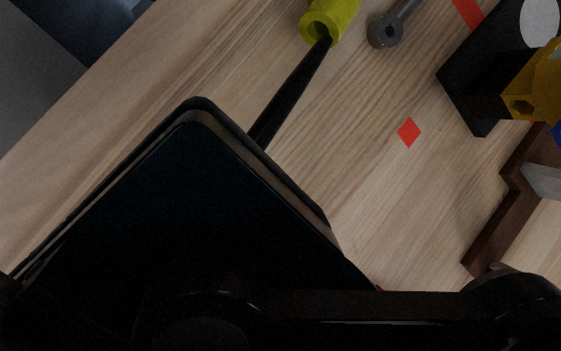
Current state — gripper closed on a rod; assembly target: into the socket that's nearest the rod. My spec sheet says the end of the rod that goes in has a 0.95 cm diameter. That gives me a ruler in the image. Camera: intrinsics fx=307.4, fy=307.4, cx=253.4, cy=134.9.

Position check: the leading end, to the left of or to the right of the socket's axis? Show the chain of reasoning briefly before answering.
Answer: Leading end at (327, 38), socket at (318, 31)
Gap along the axis ≈ 5.0 mm
Pushed straight in, it lands at (331, 33)
Its miss has a component of 11.8 px to the right
Scale that way ≈ 1.67 px/mm
Offset = 11.8 / 1.67 = 7.1 mm
=> Right
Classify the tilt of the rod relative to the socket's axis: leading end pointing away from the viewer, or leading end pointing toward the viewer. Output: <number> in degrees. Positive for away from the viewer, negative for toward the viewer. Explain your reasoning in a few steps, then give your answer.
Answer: If it were straight, the rod would be seen about 44° from end-on
It's seen about 38° from end-on
Its tail end leans 44 - 38 = 6° toward the viewer, so its leading end points away from the viewer
=> 6
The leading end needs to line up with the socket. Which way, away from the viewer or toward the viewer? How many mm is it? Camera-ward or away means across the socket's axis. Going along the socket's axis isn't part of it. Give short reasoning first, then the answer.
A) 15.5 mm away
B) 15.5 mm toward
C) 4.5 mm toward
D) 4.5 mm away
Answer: Leading end at (327, 38), socket at (318, 31)
Gap along the axis ≈ 5.0 mm
Pushed straight in, it lands at (331, 33)
Its miss has a component of 5.9 px toward the viewer
Scale that way ≈ 1.32 px/mm
Offset = 5.9 / 1.32 = 4.5 mm
=> D
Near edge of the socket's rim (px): (323, 23)
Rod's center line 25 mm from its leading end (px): (310, 63)
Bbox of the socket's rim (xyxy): [307, 20, 329, 41]
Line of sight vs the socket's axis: 44°
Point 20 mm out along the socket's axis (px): (303, 52)
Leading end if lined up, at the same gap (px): (314, 36)
